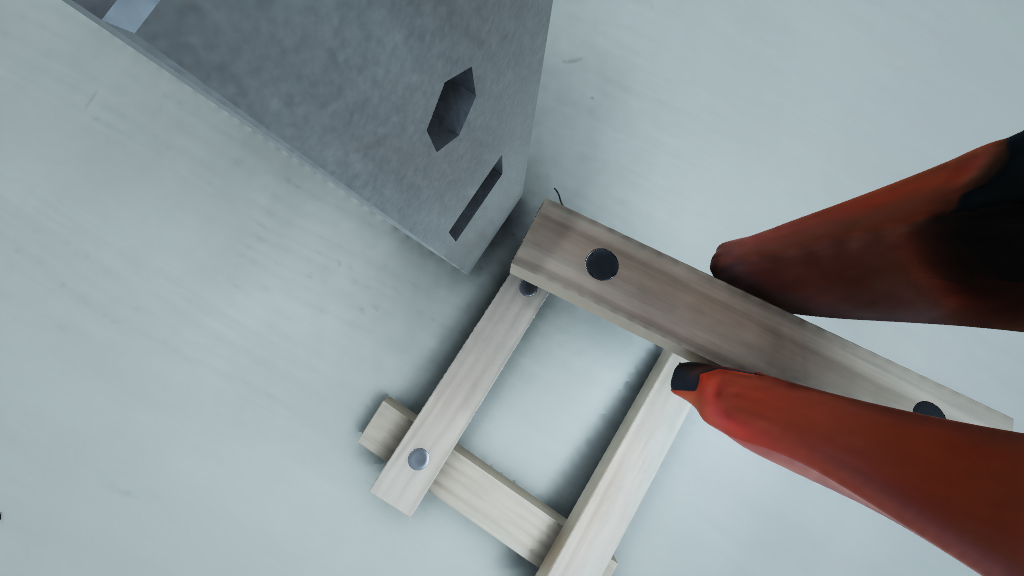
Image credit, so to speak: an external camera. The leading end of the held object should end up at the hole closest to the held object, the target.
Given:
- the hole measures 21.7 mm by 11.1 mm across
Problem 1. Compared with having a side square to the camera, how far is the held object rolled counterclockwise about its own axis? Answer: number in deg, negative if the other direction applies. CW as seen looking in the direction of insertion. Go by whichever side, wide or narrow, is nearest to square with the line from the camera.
-24

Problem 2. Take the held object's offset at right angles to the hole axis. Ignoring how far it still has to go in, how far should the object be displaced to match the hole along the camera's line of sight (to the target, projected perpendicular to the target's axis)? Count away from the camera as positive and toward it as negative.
+2.9 mm

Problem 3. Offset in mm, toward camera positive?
2.9 mm

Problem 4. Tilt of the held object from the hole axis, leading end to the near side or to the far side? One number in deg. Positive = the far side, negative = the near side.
1

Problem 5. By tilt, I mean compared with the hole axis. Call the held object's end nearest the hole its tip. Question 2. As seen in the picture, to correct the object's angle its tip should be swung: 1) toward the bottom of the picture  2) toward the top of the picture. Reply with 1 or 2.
2

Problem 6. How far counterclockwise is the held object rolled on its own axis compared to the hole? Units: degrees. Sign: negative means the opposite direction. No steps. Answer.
-11

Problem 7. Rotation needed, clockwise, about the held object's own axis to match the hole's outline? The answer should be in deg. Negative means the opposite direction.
-11

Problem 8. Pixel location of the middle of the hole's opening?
(477, 200)

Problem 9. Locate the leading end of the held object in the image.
(526, 235)

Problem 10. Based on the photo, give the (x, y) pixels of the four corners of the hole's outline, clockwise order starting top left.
(502, 153), (502, 173), (456, 241), (448, 232)

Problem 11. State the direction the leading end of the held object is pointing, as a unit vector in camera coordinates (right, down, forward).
[-0.90, -0.44, 0.05]

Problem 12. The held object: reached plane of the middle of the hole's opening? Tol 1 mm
no

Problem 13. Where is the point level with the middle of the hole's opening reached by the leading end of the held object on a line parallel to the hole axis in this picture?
(474, 200)
